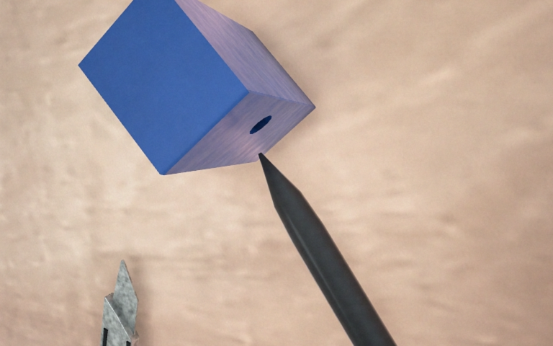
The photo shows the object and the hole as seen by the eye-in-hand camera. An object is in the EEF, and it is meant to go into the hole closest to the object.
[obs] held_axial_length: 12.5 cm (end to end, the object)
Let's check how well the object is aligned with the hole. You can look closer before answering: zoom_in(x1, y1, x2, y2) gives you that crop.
zoom_in(180, 100, 360, 280)
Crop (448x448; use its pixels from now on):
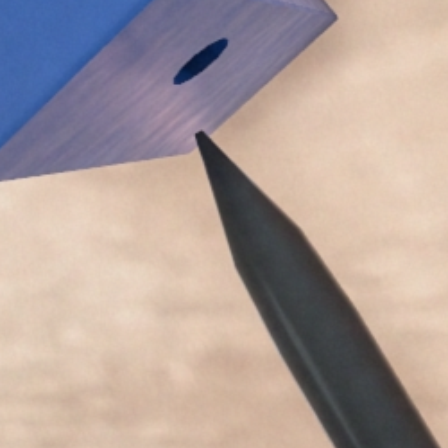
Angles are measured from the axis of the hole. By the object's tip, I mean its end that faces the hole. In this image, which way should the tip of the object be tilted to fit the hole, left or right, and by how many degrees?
Left, 7 degrees
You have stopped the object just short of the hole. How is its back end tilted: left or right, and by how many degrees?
Left, 7°
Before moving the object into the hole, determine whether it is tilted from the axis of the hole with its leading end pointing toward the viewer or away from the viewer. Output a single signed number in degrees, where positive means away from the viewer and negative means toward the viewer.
1
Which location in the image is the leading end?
(198, 132)
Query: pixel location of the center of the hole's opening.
(200, 61)
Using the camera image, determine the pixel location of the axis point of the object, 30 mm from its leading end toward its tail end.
(350, 386)
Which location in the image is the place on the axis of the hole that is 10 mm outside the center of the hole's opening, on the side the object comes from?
(259, 135)
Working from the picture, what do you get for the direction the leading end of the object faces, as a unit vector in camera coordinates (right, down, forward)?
[-0.51, -0.85, 0.16]
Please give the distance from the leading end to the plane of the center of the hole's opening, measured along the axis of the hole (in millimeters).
5.9 mm
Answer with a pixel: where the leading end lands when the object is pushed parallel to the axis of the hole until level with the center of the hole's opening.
(164, 89)
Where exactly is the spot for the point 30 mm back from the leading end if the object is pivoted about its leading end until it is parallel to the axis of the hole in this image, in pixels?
(382, 363)
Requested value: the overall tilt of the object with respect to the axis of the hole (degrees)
8°
